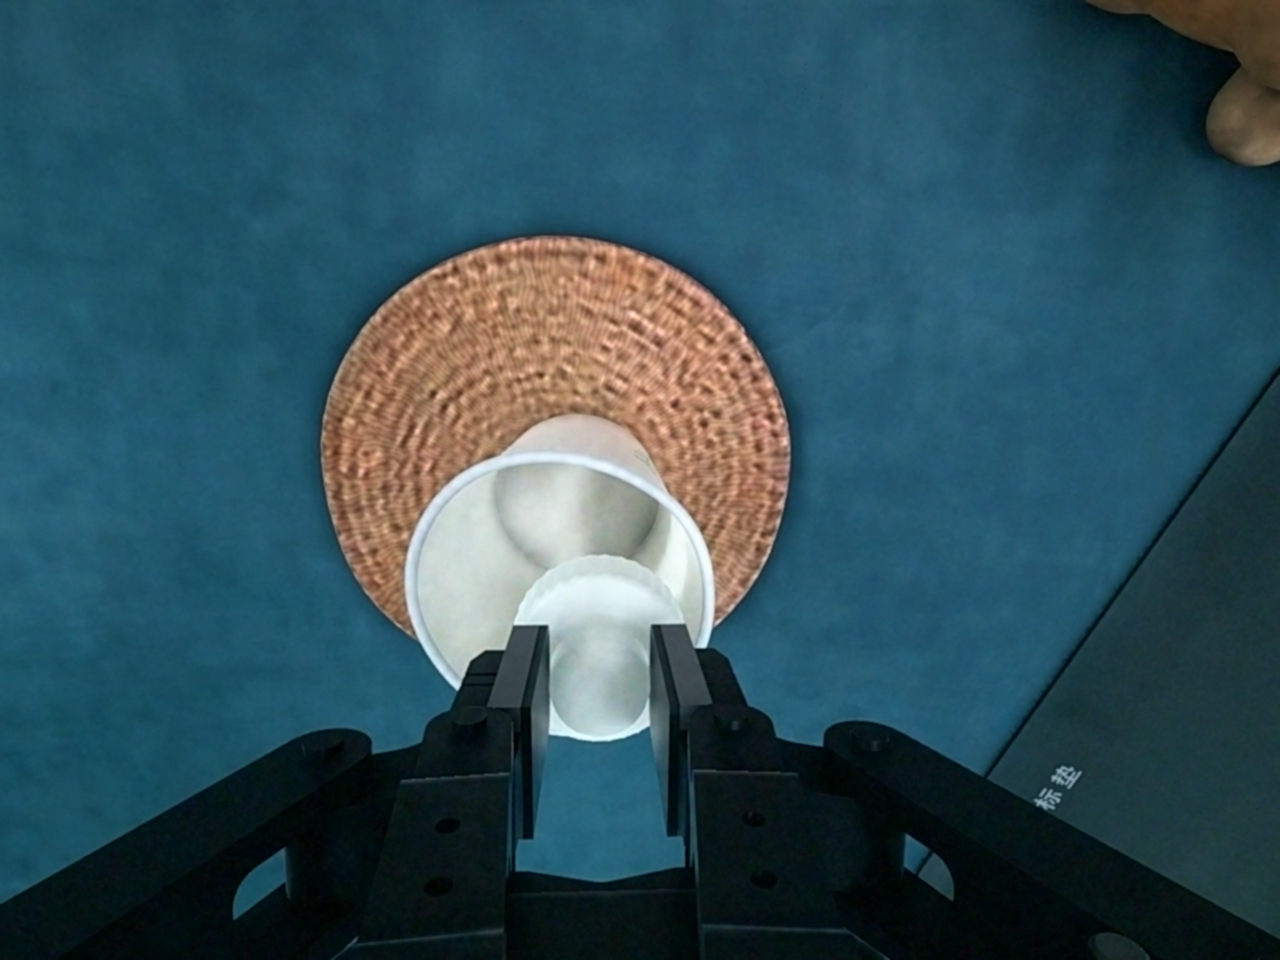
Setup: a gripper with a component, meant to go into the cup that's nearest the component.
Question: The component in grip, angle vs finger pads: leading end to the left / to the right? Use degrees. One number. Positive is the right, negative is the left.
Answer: 0

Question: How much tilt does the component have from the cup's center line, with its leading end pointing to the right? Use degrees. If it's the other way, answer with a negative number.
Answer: 0

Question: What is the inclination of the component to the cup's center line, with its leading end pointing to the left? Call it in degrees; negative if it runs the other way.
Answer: 0

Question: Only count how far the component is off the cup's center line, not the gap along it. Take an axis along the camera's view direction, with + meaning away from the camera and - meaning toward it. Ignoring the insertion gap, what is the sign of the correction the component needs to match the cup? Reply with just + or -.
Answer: -

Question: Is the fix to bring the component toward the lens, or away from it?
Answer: Toward the lens, 3.7 mm.

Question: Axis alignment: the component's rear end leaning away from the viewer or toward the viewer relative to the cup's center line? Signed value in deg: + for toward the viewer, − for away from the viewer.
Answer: +7

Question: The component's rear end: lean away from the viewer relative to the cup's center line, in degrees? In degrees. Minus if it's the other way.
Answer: -7

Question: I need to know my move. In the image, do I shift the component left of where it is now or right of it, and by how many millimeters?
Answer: Left of it, 9.8 mm

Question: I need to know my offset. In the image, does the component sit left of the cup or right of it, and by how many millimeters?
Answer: Right of it, 9.8 mm
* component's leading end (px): [599, 636]
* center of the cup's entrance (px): [559, 602]
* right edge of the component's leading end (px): [684, 642]
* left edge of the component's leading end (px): [513, 631]
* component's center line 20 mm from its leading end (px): [599, 674]
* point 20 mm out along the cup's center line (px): [553, 644]
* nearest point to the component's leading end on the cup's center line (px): [557, 619]
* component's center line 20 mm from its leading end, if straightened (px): [598, 684]
